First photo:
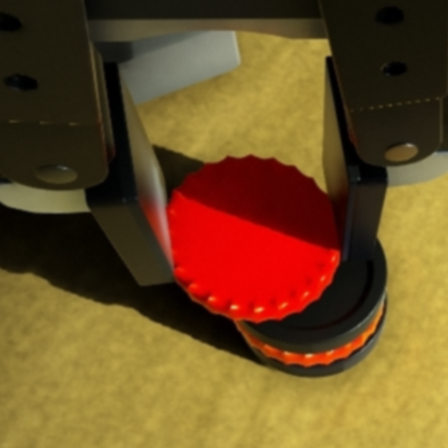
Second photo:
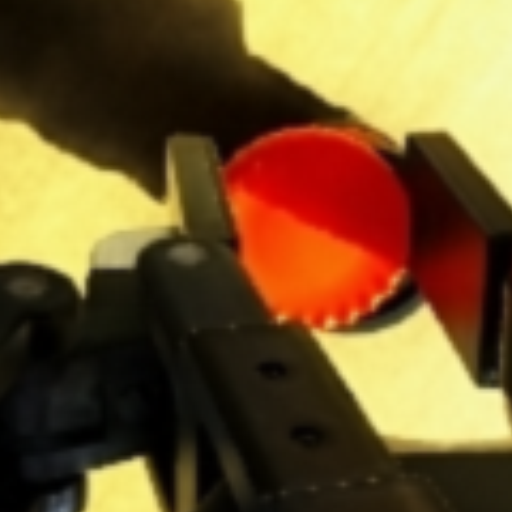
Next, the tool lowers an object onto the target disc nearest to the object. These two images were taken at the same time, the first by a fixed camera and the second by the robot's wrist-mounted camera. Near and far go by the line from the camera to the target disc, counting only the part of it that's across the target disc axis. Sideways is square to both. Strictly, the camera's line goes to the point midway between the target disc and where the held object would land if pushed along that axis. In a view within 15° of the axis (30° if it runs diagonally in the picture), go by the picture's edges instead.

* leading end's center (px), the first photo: (255, 245)
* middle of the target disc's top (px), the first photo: (305, 267)
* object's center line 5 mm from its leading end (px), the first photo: (253, 233)
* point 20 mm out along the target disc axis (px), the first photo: (299, 217)
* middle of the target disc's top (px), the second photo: (354, 242)
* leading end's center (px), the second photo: (302, 221)
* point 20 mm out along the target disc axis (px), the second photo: (383, 293)
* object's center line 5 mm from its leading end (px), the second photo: (308, 234)
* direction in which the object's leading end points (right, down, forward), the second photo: [-0.01, -0.21, 0.98]
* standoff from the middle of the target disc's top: 0.26 cm
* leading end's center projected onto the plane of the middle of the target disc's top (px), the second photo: (300, 216)
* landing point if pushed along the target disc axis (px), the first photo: (257, 251)
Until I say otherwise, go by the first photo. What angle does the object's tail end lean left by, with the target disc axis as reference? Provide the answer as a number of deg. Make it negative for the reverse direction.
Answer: -1
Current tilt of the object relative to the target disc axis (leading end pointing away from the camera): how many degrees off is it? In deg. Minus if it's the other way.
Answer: +3
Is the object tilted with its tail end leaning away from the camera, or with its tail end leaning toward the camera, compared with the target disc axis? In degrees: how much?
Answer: toward, 3°
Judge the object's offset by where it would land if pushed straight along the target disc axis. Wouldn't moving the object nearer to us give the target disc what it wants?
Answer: Yes
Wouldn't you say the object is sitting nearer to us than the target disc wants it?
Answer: No
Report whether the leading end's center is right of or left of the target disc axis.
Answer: left
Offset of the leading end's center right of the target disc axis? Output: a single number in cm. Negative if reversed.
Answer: -0.86
